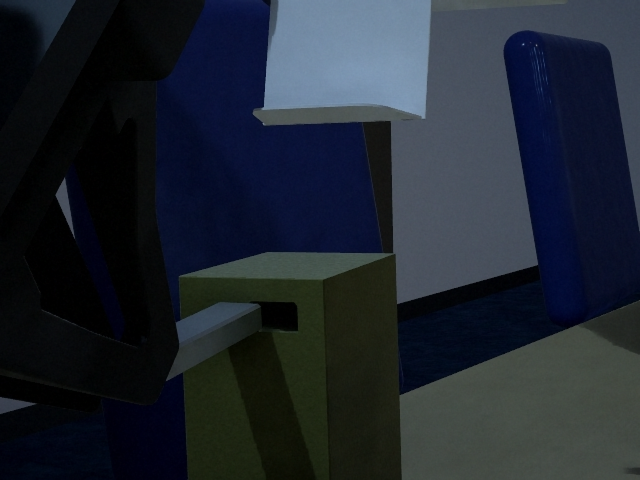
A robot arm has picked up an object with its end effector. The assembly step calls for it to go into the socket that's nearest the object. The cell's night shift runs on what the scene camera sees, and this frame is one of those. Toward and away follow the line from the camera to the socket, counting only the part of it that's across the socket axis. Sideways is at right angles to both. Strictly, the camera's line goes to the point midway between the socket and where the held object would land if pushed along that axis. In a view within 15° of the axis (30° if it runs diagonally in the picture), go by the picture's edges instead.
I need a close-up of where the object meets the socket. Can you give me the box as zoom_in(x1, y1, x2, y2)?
zoom_in(110, 200, 310, 400)
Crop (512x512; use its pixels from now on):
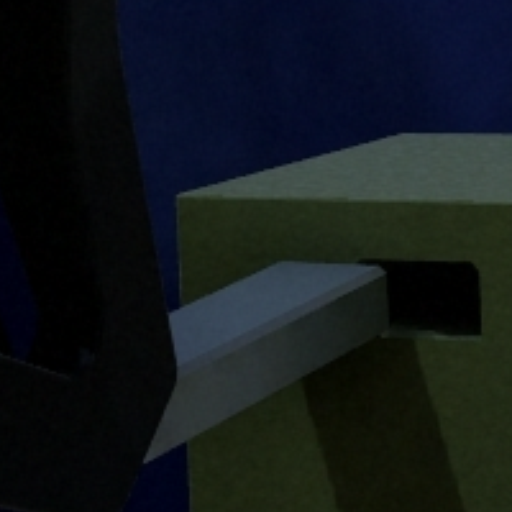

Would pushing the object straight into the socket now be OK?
No. Tilt the object's back end 3° up in the image, pivoting on its leading end. Move the object 3.2 mm down in the image and 7.6 mm toward the camera. Then push it straight in.
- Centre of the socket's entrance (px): [416, 299]
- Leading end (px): [331, 294]
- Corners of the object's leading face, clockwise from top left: [274, 261], [385, 266], [389, 329], [278, 323]
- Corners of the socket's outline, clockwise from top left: [352, 258], [479, 262], [481, 341], [355, 336]
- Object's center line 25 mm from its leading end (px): [202, 359]
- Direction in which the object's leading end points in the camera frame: [0.38, -0.16, 0.91]
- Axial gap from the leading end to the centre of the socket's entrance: 1.0 mm
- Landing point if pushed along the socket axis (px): [336, 293]
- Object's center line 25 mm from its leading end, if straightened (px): [203, 342]
